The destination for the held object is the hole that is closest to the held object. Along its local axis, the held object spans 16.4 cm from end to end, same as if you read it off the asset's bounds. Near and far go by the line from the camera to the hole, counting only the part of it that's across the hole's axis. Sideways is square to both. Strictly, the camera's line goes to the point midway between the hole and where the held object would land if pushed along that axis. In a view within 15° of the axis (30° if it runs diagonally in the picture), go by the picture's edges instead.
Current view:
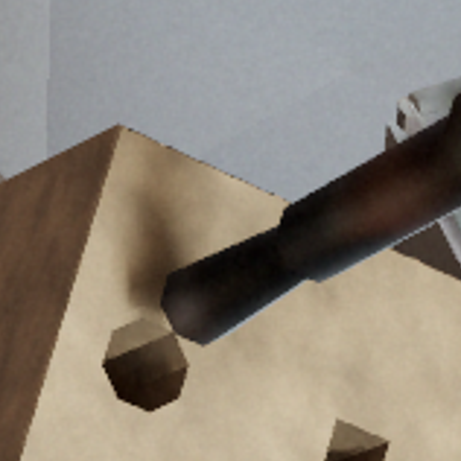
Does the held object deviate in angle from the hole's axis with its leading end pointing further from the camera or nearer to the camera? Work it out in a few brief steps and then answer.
Leading end at (191, 308)
30 mm back along its center line: (380, 203)
If it were straight, that would be at (365, 232)
The difference has a component of 25.3 px further from the camera
At about 11.3 px/mm, that's 25.3 / 11.3 = 2.2 mm
Its rear end leans asin(2.2 / 30) = 4° that way, so its leading end points nearer to the camera
Final answer: nearer

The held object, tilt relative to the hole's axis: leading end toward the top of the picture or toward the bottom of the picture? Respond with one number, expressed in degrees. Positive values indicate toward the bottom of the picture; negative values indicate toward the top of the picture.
3

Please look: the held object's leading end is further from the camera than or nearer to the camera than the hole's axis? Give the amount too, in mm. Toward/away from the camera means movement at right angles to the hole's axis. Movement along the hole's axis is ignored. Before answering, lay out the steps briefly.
Leading end at (191, 308), hole at (145, 364)
Gap along the axis ≈ 5.8 mm
Pushed straight in, it lands at (160, 321)
Its miss has a component of 30.3 px further from the camera
Scale that way ≈ 10.87 px/mm
Offset = 30.3 / 10.87 = 2.8 mm
Final answer: further, 2.8 mm

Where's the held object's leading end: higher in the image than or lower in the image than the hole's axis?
higher

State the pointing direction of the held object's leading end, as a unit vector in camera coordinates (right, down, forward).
[-0.45, 0.24, 0.86]

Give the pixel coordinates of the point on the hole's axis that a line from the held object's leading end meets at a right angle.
(177, 351)

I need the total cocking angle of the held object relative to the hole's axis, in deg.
5°
